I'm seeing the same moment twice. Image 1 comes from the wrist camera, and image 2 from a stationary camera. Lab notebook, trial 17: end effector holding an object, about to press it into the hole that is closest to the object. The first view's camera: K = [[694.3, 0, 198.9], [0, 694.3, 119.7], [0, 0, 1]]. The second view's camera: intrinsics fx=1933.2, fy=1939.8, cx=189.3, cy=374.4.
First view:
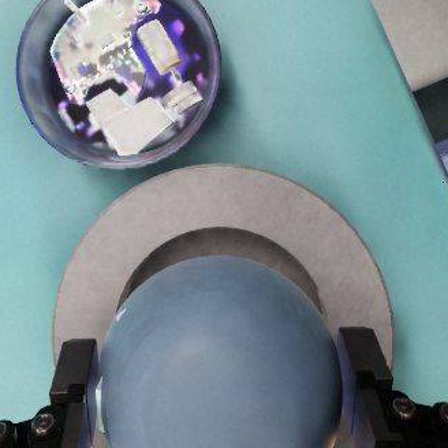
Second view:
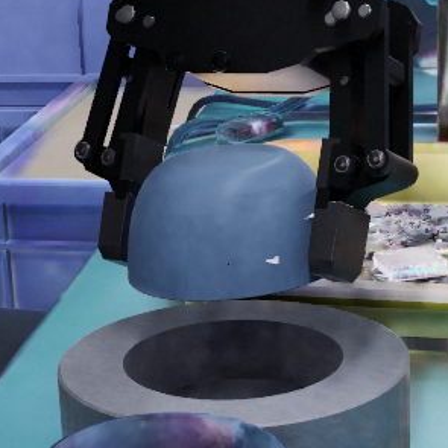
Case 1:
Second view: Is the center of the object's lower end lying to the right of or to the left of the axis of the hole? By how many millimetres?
1.8 mm right

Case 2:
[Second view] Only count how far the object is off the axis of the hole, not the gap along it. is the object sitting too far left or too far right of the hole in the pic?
too far right

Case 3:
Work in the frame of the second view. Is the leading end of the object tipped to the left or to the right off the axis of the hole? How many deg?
4 degrees right

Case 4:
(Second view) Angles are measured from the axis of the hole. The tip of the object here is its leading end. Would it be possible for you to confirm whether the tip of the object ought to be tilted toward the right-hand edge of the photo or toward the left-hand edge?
It ought to be tilted toward the left-hand edge.

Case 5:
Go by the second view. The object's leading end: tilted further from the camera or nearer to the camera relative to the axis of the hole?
Nearer

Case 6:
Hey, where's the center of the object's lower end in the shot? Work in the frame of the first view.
(218, 376)

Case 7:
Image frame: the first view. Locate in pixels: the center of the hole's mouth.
(220, 335)

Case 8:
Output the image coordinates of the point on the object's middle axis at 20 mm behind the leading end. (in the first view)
(221, 403)

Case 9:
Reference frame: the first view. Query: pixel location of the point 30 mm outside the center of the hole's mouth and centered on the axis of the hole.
(216, 365)

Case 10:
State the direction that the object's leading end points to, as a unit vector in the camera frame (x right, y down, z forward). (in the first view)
[-0.01, 0.07, 1.00]

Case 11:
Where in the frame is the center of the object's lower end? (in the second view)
(235, 267)

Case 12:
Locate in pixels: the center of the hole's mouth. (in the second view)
(232, 357)

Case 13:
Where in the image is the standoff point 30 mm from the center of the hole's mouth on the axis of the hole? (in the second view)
(228, 258)

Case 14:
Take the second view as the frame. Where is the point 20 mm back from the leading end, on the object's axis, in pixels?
(228, 199)

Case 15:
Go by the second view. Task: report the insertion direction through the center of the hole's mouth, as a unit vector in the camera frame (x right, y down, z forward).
[0.05, 0.93, 0.37]

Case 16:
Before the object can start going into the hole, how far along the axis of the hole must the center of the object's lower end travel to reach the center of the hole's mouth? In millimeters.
26.1 mm

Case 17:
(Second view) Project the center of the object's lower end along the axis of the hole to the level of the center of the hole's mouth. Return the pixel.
(239, 353)

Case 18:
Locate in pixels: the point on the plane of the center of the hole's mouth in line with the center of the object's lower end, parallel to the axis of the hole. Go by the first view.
(221, 349)
